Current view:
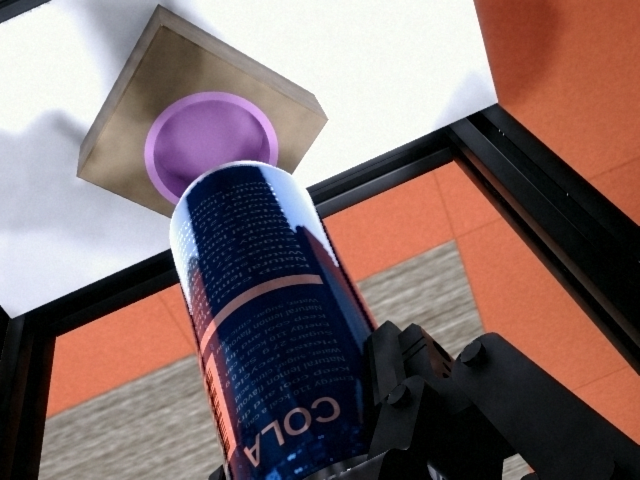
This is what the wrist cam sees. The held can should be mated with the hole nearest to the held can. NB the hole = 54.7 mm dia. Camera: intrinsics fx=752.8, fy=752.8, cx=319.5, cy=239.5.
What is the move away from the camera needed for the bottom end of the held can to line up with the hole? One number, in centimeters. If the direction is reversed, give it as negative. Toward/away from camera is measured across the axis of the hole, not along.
+1.5
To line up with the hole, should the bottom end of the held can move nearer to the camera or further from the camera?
further
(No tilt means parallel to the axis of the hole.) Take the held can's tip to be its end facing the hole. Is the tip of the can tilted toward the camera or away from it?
toward
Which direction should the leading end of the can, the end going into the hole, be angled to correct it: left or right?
right
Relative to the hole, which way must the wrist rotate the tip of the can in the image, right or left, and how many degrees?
Right, 4 degrees
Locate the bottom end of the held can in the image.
(238, 215)
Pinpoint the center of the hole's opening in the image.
(212, 155)
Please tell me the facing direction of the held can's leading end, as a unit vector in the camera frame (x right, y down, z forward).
[-0.29, -0.57, 0.77]
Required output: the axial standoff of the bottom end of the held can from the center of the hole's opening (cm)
8.7
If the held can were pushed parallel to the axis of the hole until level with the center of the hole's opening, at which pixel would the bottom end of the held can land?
(215, 124)
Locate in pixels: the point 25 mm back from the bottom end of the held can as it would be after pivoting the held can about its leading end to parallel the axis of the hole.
(247, 250)
